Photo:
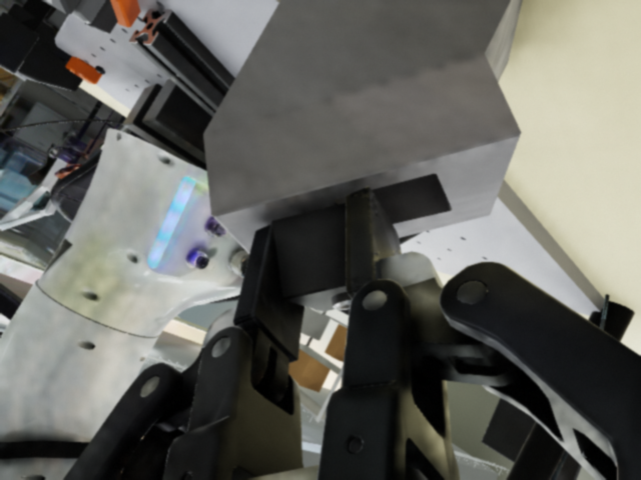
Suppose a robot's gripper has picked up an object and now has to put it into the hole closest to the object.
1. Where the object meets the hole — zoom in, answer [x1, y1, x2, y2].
[90, 50, 490, 450]
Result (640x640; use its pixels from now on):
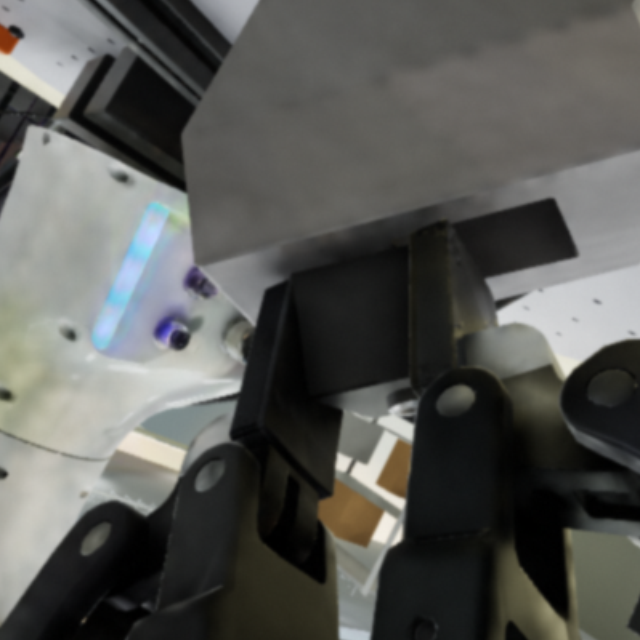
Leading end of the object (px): (383, 277)
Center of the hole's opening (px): (492, 248)
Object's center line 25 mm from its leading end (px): (408, 397)
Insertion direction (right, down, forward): [-0.19, -0.89, 0.41]
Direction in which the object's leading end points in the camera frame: [-0.18, -0.90, 0.40]
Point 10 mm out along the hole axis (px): (505, 292)
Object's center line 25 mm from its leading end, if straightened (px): (410, 396)
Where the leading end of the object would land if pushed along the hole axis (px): (381, 266)
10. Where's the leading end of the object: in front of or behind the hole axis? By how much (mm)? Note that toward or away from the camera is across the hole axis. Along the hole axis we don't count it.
In front, 5.1 mm
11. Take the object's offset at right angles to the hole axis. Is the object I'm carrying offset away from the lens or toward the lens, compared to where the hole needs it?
It's offset toward the lens.
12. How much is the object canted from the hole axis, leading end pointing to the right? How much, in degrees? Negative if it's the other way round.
+1
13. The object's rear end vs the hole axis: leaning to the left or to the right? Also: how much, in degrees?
Left, 1°
